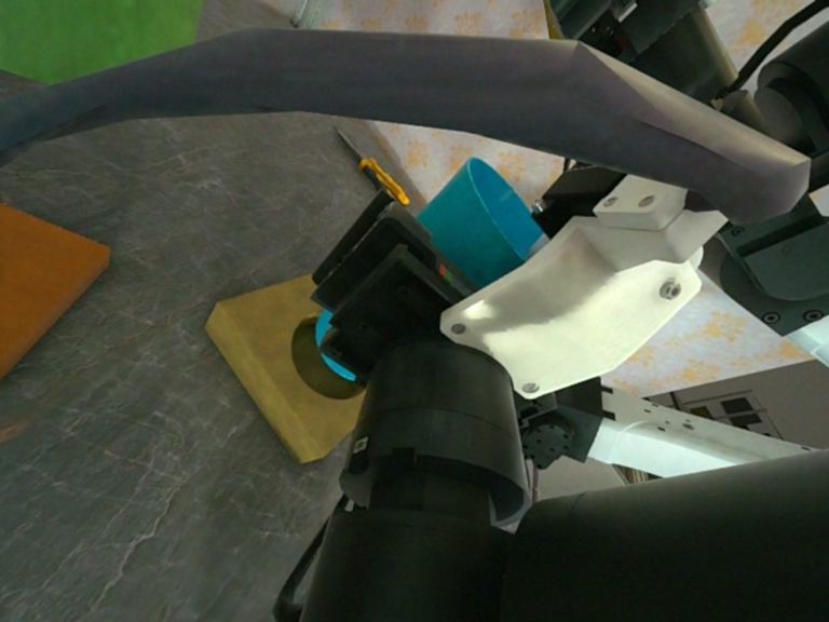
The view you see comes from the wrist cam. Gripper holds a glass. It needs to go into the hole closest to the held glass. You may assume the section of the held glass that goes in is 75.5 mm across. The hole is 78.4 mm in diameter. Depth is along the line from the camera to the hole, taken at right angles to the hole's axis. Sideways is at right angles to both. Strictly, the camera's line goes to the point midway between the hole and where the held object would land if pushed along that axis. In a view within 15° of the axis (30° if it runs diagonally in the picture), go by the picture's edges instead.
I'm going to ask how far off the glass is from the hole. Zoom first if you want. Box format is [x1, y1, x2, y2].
[210, 120, 600, 510]
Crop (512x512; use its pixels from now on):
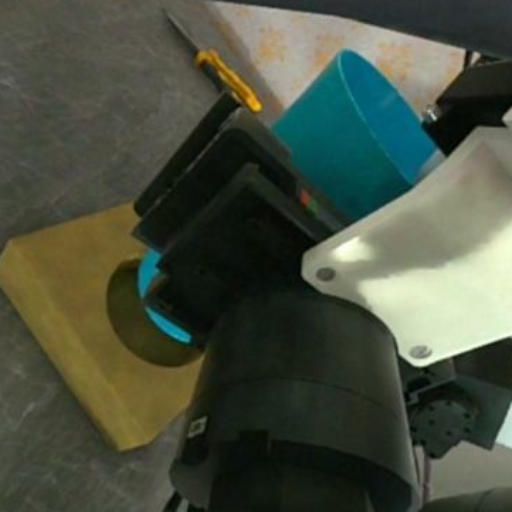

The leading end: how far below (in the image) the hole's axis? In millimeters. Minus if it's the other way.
-0.1

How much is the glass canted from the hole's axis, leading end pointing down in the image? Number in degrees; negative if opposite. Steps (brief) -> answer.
Leading end at (191, 288)
50 mm back along its center line: (236, 255)
If it were straight, that would be at (236, 256)
The difference has a component of 0.8 px up in the image
At about 1.68 px/mm, that's 0.8 / 1.68 = 0.5 mm
Its back end leans asin(0.5 / 50) = 1° that way, so its leading end points down in the image
Final answer: 1

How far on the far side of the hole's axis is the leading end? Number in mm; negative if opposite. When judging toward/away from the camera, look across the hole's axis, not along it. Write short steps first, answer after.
Leading end at (191, 288), hole at (168, 305)
Gap along the axis ≈ 2.0 mm
Pushed straight in, it lands at (189, 289)
Its miss has a component of 26.3 px away from the camera
Scale that way ≈ 1.24 px/mm
Offset = 26.3 / 1.24 = 21.2 mm
Final answer: 21.2

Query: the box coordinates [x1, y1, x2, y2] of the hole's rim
[105, 250, 218, 367]

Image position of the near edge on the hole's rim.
(119, 339)

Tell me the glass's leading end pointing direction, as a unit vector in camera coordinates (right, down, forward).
[-0.66, 0.45, 0.60]
